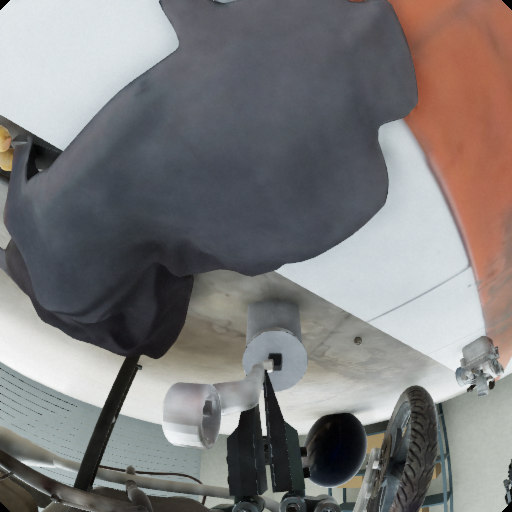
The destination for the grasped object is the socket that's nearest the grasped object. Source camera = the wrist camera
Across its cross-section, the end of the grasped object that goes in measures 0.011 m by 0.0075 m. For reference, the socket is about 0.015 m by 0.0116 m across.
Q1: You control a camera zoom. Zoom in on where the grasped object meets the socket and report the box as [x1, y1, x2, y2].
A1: [220, 310, 320, 410]
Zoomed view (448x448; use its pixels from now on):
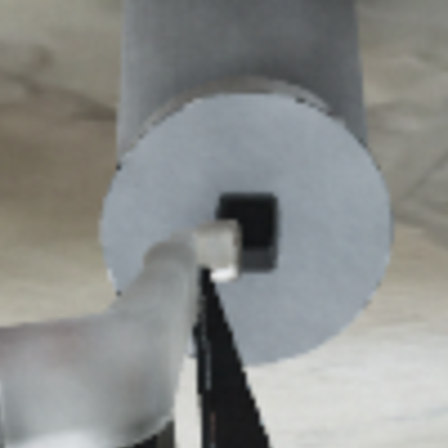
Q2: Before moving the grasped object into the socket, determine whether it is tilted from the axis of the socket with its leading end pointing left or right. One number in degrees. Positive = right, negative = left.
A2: 0
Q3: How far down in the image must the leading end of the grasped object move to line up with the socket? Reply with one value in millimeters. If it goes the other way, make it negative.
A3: -2.5
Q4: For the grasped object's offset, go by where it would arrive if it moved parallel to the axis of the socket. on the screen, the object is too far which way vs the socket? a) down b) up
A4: a
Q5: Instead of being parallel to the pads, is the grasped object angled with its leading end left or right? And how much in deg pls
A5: left, 3 degrees
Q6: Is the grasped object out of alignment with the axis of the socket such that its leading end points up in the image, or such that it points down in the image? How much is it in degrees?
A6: down, 11 degrees
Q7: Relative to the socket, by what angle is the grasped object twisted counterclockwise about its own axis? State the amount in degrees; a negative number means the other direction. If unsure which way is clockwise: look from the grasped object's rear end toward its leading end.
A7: +4
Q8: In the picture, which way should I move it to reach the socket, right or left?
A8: right
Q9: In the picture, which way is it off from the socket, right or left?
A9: left
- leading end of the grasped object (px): (221, 249)
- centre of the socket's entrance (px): (247, 233)
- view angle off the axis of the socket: 14 degrees
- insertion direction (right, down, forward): [0.05, 0.20, 0.98]
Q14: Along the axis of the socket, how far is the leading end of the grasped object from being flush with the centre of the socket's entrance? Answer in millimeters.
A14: Can't tell exactly when looking along the axis: roughly 0 to 7 mm. A look from the side would help.
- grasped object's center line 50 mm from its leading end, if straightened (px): (221, 337)
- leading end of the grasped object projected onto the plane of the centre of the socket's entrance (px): (221, 246)
